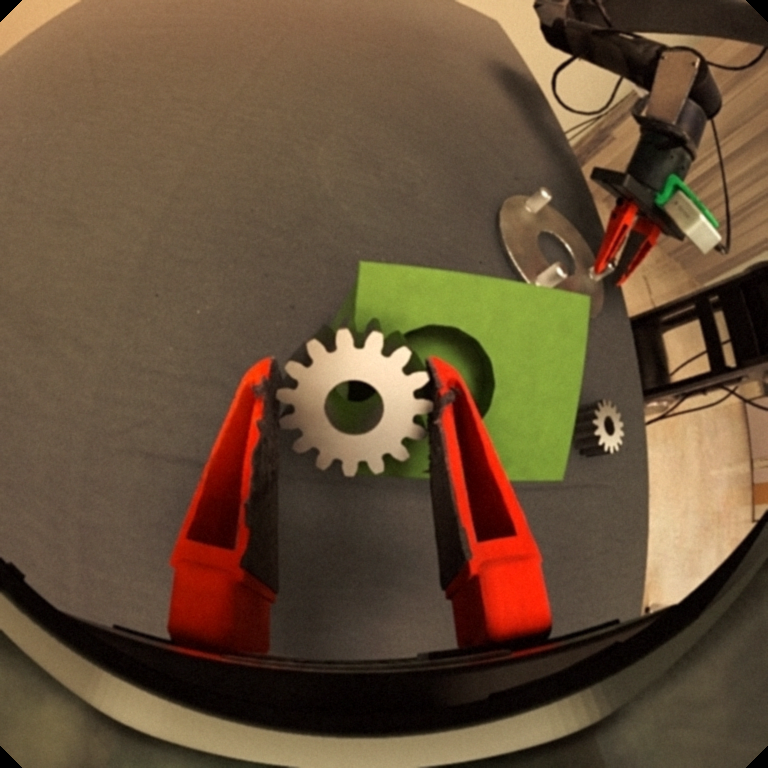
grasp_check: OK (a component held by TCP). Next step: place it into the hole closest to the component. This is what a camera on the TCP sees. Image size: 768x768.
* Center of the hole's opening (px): (437, 385)
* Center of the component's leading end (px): (356, 380)
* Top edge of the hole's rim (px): (438, 324)
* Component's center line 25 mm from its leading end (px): (354, 407)
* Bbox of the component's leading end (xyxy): [293, 315, 421, 438]
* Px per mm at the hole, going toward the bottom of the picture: 2.8
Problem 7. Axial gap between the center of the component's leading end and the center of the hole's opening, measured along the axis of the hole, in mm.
Hard to tell from nearly end-on: probably 4 to 18 mm. A side view would help.
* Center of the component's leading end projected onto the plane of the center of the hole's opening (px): (357, 376)
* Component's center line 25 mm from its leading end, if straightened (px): (353, 393)
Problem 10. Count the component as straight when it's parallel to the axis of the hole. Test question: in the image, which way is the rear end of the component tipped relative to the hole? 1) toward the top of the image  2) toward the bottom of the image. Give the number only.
2
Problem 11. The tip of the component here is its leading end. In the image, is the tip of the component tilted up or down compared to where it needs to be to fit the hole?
up
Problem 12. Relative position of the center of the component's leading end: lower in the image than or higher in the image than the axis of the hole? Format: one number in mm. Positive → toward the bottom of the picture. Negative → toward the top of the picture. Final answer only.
-3.5
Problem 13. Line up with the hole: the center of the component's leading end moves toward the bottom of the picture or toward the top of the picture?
Down
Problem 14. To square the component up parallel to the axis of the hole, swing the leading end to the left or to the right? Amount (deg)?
0 degrees
